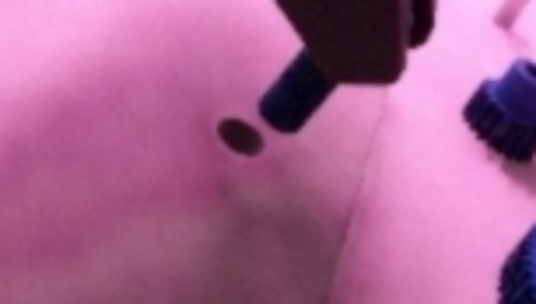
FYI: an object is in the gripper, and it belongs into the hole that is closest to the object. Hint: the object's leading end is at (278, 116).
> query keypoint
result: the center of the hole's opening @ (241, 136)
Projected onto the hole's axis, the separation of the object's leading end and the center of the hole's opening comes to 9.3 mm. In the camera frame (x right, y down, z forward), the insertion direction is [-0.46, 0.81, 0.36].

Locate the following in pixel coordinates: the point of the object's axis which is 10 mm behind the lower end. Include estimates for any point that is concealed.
(312, 75)
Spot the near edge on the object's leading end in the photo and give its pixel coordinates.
(271, 128)
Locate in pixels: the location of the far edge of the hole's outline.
(249, 124)
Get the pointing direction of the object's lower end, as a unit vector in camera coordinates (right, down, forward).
[-0.55, 0.73, 0.41]
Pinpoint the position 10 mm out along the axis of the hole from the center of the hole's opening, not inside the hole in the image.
(267, 93)
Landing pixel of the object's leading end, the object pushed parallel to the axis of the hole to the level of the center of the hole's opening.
(253, 156)
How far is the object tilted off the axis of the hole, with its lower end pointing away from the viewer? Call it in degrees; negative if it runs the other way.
2.3
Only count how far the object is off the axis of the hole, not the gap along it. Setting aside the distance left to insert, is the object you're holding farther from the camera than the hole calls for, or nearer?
Nearer
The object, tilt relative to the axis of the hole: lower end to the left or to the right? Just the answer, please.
Left
